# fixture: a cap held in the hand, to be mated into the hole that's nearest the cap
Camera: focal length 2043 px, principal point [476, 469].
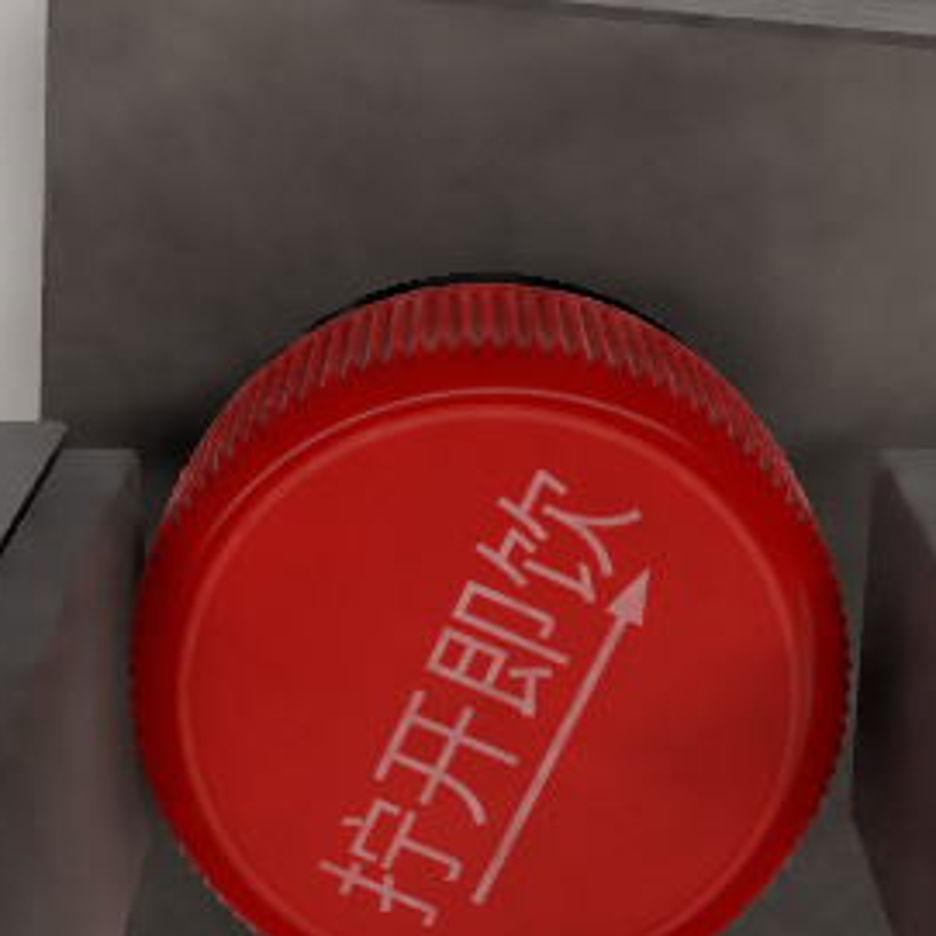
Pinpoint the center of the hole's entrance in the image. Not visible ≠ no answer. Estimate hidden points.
[485, 561]
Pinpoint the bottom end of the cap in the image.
[486, 601]
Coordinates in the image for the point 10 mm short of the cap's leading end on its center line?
[489, 683]
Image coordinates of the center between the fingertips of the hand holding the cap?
[505, 632]
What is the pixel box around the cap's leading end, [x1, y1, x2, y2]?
[161, 281, 810, 894]
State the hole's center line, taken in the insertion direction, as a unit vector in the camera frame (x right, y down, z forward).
[0.01, -0.34, 0.94]
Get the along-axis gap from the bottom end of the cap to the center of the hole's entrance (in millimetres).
14.6
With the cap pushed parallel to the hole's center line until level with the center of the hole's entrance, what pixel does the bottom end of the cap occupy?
[487, 488]
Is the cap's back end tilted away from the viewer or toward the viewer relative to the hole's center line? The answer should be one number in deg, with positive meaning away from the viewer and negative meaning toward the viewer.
-4
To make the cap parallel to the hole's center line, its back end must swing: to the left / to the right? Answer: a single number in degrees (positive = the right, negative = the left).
-1
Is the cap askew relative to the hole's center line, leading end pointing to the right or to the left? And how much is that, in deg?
1 degree left
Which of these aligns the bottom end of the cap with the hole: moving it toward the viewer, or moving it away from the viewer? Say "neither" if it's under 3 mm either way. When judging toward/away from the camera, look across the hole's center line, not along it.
Away
